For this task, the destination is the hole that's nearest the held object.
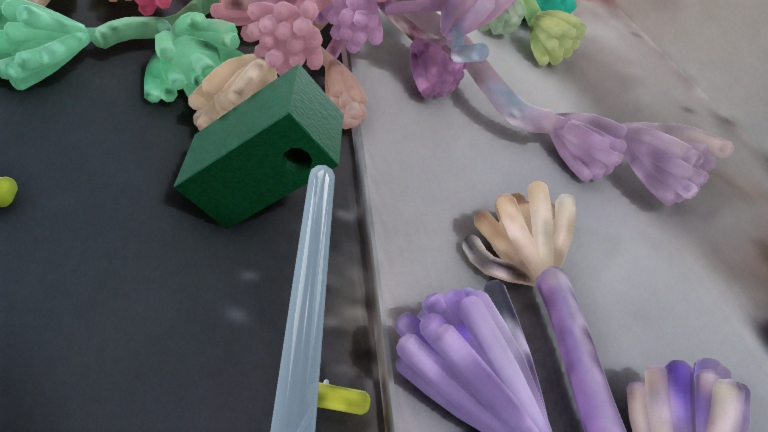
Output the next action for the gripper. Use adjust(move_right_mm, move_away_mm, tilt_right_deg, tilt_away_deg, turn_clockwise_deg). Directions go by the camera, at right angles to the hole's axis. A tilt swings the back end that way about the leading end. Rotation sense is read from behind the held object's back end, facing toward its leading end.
adjust(-7.2, -1.4, 0, 9, 0)
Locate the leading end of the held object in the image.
(322, 171)
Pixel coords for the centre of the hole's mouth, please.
(297, 160)
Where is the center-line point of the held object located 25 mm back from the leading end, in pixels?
(316, 224)
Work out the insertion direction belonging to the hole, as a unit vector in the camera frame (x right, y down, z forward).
[0.00, -0.68, 0.73]
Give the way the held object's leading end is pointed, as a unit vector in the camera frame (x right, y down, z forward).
[-0.03, -0.56, 0.83]
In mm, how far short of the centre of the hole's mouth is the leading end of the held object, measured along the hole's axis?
1.6 mm
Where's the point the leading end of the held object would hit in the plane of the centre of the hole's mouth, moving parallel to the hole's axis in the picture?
(322, 168)
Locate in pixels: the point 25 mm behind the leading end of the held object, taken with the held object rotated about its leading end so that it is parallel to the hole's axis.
(314, 237)
